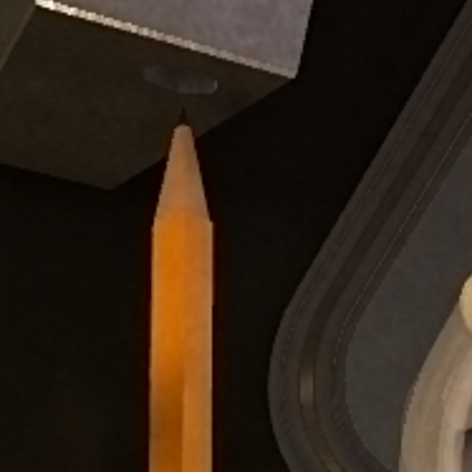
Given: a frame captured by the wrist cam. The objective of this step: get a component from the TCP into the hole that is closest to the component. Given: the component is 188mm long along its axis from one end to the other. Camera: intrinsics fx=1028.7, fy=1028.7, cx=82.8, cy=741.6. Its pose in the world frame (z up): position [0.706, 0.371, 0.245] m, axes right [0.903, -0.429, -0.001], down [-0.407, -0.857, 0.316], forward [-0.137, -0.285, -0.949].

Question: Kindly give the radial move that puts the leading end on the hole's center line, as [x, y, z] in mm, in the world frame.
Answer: [-0.9, 0.6, 0.1]
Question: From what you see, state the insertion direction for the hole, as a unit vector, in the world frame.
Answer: [0.58, 0.81, 0.00]
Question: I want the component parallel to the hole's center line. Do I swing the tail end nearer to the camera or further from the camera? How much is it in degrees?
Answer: further, 24°
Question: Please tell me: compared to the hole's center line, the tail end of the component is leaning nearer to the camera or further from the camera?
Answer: nearer
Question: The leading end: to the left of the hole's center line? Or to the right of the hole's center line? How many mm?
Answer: right, 1.0 mm
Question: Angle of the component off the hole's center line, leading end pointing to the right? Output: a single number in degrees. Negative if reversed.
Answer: -9
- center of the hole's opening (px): (179, 80)
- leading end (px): (183, 107)
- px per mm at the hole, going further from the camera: 2.5
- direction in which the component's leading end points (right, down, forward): [0.02, -0.99, 0.10]
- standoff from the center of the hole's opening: 2.8 mm
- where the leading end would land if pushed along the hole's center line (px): (188, 82)
